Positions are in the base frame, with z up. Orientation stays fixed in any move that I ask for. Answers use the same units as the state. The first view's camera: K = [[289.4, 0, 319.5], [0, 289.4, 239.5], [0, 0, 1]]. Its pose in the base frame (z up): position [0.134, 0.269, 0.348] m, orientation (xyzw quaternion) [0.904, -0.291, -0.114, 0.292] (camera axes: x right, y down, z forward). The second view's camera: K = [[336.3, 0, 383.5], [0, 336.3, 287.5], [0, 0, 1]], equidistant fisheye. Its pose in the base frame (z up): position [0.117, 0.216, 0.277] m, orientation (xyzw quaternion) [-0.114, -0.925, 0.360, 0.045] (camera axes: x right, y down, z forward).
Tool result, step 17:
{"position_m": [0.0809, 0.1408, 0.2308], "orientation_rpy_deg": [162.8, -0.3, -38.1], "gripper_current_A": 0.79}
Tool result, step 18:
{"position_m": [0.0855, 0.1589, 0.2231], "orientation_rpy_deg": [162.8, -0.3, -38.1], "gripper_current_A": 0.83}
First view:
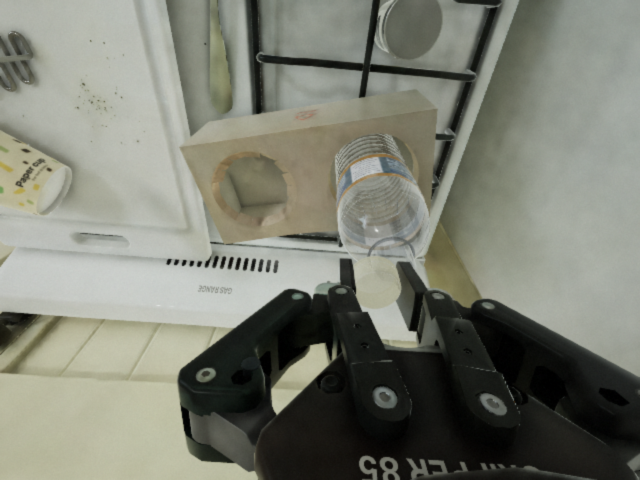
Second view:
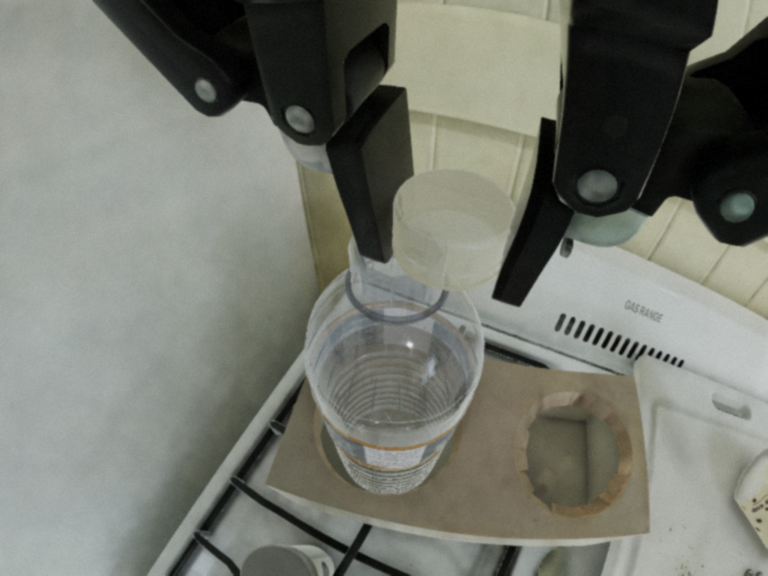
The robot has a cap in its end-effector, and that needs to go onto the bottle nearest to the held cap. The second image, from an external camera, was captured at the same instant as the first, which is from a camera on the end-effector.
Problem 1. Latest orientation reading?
[162.8, -0.3, -38.1]
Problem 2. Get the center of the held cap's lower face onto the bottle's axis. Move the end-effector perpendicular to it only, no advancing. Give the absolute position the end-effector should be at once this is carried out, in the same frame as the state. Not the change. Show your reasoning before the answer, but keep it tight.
Now at [0.0855, 0.1589, 0.2231]
Move by [0.0113, -0.0049, 0.0000]
x: 0.0855 + 0.0113 = 0.0968
y: 0.1589 - 0.0049 = 0.1540
z: 0.2231 + 0.0000 = 0.2231
Final answer: [0.0968, 0.1540, 0.2231]
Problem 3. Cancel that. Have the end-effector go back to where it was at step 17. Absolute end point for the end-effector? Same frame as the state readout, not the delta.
[0.0809, 0.1408, 0.2308]
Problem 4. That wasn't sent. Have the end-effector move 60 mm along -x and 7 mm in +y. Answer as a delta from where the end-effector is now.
[-0.0600, 0.0070, 0.0000]
